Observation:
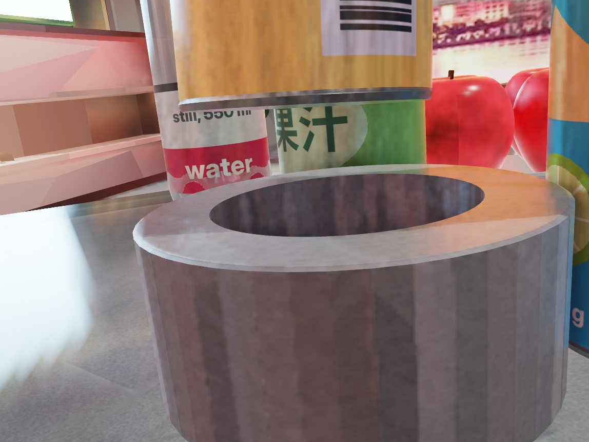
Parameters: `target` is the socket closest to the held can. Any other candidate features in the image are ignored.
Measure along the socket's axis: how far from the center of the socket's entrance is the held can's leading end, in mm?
24.7 mm

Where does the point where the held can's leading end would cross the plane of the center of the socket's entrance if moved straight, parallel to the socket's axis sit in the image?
(312, 194)

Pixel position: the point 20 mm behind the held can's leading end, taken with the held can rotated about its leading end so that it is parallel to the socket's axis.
(298, 29)

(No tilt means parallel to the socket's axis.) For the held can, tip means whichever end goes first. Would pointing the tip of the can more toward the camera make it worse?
Yes

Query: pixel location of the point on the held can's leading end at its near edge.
(300, 104)

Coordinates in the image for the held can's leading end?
(304, 106)

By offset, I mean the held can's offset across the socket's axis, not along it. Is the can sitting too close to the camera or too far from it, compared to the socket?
Too far

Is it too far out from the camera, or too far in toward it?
Too far out from the camera, 9.1 mm.

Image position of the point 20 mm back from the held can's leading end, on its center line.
(301, 29)

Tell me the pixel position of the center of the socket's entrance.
(342, 198)

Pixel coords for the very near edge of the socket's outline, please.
(350, 235)

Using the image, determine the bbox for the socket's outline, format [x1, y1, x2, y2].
[209, 173, 484, 236]

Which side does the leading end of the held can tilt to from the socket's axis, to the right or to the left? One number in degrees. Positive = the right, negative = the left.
-3
